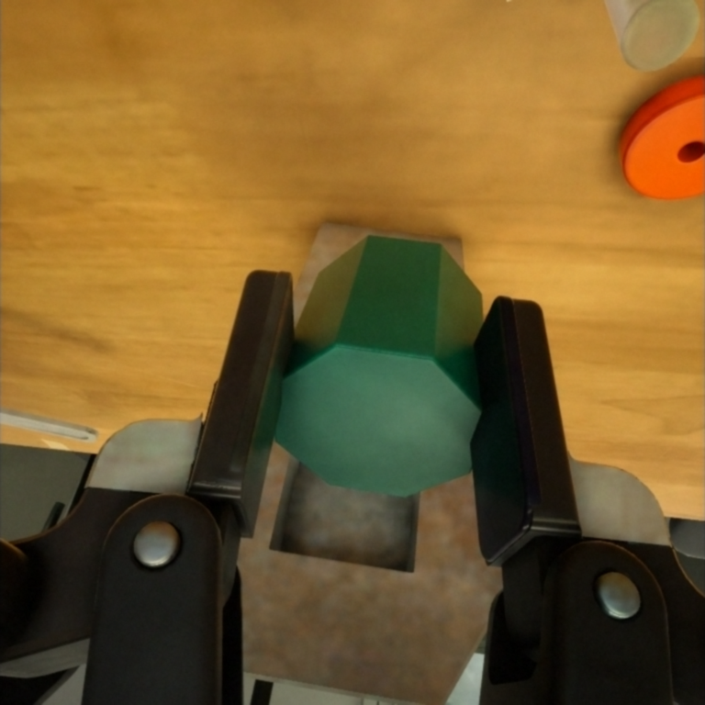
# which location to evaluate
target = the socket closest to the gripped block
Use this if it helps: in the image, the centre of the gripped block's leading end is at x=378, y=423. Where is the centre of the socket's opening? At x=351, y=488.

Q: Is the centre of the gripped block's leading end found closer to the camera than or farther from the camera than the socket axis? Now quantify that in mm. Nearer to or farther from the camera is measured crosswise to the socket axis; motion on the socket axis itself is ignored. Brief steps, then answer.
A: Leading end at x=378, y=423, socket at x=351, y=488
Gap along the axis ≈ 41.5 mm
Pushed straight in, it lands at x=369, y=482
Its miss has a component of 8.2 px farther from the camera
Scale that way ≈ 3.29 px/mm
Offset = 8.2 / 3.29 = 2.5 mm
Final answer: 2.5 mm farther
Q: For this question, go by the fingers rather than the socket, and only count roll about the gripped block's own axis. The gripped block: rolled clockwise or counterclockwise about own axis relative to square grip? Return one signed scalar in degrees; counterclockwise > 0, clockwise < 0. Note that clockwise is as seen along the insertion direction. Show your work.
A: Across its leading end, its midline runs from x=339, y=416 to x=418, y=429
Square in the fingers, that would run from x=338, y=420 to x=418, y=425
So it's rolled about 6° clockwise
Final answer: -6
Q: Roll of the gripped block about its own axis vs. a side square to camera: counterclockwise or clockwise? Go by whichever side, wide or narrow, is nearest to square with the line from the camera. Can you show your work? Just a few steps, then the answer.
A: Across its leading end, its midline runs from x=339, y=416 to x=418, y=429
Square to the camera, that would run from x=338, y=418 to x=418, y=428
So it's rolled about 2° clockwise
Final answer: Clockwise
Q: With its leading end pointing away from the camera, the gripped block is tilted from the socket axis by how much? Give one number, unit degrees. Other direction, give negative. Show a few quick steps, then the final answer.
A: If it were straight, the gripped block would be seen about 25° from end-on
It's seen about 42° from end-on
Its tail end leans 42 - 25 = 17° farther from the camera, so its leading end points closer to the camera
Final answer: -17
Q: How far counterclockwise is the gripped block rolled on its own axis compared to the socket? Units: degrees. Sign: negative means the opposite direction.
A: -1
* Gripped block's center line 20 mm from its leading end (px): x=386, y=357
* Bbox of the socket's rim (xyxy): [268, 416, 424, 573]
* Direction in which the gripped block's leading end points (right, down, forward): [-0.05, 0.77, 0.64]
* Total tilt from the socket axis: 17°
